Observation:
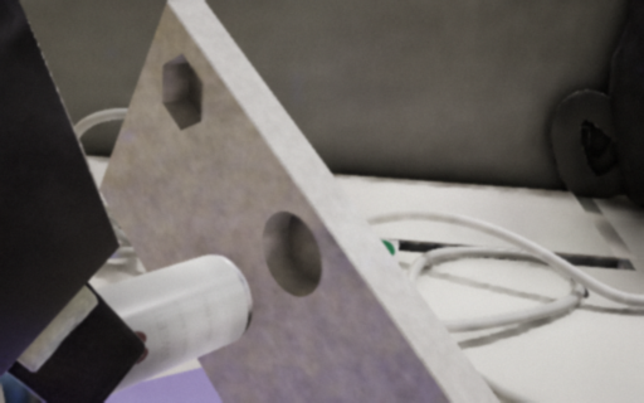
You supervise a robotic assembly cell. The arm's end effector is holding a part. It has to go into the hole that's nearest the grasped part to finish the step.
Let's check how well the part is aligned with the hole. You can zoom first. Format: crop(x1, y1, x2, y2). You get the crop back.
crop(70, 113, 360, 403)
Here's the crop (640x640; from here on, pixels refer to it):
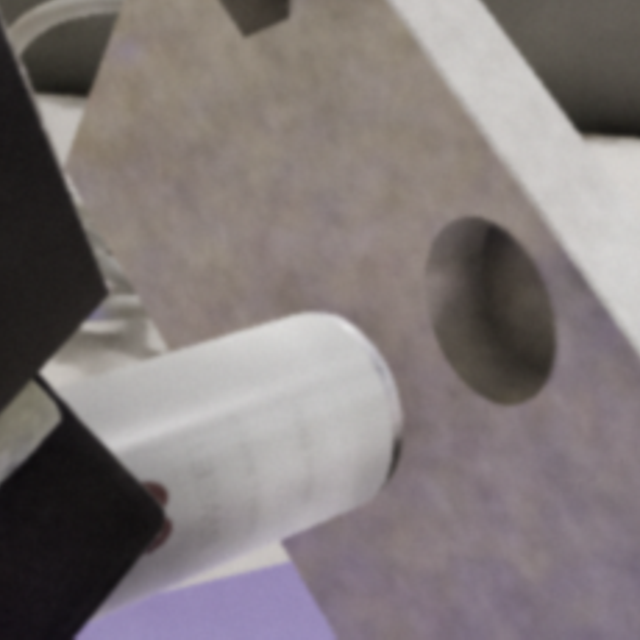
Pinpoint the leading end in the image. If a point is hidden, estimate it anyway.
(343, 404)
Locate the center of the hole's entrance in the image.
(487, 311)
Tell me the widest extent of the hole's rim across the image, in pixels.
196 px
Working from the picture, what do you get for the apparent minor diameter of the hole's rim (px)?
120 px
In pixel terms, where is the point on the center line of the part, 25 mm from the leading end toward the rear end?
(168, 468)
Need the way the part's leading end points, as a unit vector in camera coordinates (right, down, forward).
[0.66, -0.18, 0.73]
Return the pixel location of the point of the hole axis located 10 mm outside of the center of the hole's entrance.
(427, 333)
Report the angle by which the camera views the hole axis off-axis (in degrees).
52°
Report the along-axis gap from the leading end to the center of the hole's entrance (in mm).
21.7 mm
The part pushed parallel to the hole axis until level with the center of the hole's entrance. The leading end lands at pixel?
(477, 352)
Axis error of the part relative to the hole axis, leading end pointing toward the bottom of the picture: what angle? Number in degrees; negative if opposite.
1
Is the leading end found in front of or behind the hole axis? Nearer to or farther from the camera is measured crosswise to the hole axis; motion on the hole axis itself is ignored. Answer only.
behind
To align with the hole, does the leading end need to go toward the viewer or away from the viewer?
toward
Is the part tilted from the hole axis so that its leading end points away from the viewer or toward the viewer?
away
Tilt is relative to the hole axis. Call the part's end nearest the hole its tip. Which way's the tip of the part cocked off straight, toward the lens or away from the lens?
Away
